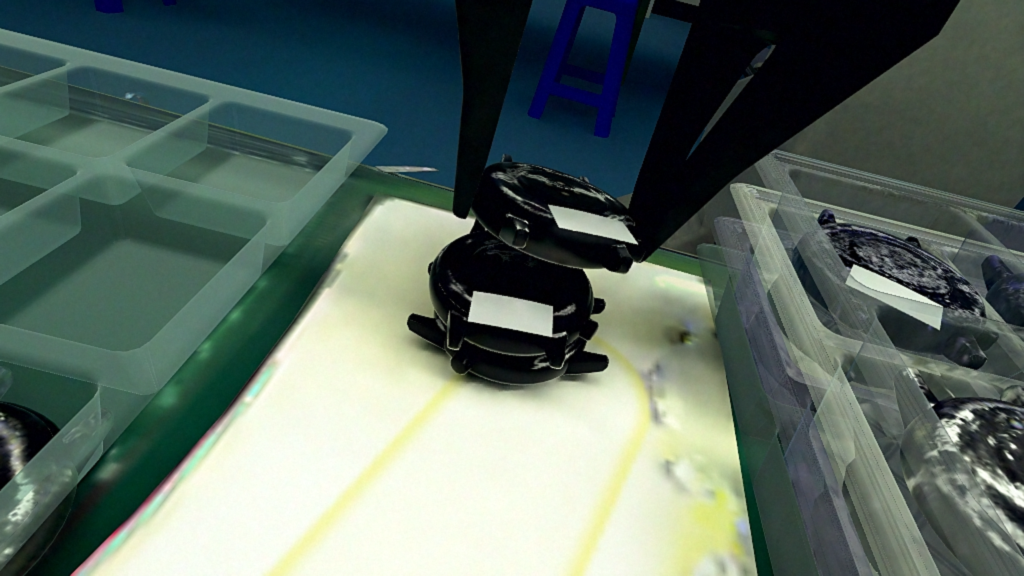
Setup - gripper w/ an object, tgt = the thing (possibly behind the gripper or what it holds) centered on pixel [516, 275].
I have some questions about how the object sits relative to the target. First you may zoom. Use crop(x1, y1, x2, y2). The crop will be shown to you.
crop(390, 120, 660, 390)
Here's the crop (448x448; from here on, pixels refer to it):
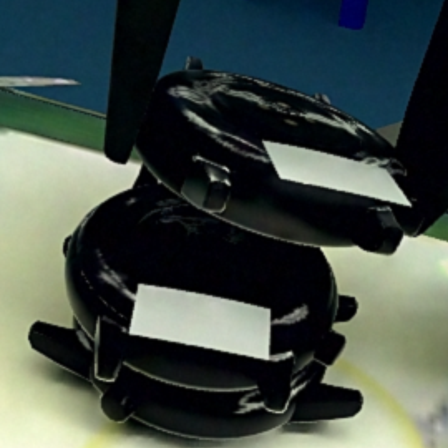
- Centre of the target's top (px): (210, 258)
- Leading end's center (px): (261, 181)
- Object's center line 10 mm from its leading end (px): (282, 125)
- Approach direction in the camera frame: [-0.19, 0.76, 0.62]
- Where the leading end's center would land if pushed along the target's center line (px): (248, 226)
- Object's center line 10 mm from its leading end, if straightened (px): (276, 127)
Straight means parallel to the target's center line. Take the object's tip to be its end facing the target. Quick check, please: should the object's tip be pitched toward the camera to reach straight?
No
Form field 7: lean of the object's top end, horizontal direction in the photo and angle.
Right, 5°
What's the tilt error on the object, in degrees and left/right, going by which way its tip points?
5° left
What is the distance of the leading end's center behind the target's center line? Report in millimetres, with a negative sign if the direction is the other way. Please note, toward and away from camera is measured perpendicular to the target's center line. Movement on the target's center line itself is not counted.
+11
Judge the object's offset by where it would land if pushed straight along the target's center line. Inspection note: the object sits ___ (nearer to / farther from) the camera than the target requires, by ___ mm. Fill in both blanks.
Farther from, 11 mm
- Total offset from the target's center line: 12 mm
